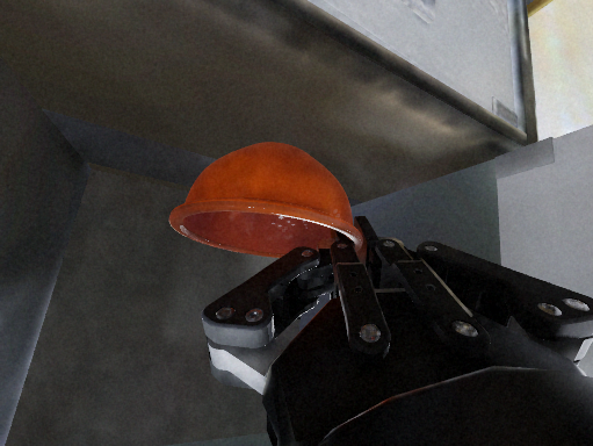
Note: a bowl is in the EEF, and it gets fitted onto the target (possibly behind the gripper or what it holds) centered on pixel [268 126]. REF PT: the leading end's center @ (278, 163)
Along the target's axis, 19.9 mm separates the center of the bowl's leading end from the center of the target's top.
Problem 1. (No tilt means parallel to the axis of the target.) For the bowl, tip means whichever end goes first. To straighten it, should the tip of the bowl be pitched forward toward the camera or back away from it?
The tip should be pitched forward toward the camera.

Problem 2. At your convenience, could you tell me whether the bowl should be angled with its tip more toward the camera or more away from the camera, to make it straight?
Toward

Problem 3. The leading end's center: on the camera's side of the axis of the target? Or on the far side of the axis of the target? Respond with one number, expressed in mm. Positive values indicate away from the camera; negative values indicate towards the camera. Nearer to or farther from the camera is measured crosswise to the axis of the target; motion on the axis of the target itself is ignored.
7.7

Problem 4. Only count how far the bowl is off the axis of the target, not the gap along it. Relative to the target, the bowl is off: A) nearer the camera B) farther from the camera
B

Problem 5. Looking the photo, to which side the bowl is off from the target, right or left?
Right
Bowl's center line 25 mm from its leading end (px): (273, 198)
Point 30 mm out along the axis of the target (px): (261, 170)
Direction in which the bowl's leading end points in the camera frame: [0.09, -0.95, 0.30]
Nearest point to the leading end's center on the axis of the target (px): (264, 155)
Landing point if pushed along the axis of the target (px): (282, 135)
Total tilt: 5°
